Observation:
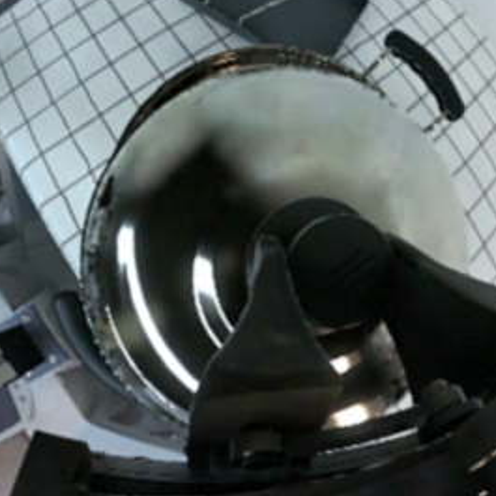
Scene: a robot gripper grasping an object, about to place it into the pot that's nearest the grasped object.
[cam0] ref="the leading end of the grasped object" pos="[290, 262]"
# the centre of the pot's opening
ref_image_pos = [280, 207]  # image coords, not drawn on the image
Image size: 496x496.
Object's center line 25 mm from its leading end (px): [303, 265]
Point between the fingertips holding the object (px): [325, 255]

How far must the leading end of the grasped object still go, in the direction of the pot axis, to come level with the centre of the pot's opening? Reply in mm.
Unclear when looking along the axis: about 29 to 53 mm. A side view would settle it.
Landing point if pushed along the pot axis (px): [277, 257]
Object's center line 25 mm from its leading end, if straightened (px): [301, 267]
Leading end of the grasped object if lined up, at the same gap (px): [293, 201]

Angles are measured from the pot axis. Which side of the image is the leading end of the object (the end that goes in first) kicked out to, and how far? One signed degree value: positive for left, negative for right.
2°

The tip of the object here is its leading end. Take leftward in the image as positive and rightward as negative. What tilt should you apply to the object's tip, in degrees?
-2°

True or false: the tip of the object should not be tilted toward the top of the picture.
False

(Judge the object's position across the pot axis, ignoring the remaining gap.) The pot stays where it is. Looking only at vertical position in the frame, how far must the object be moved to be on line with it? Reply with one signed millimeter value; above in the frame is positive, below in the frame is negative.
+31 mm

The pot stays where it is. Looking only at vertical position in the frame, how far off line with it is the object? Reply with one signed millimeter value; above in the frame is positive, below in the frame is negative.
-31 mm
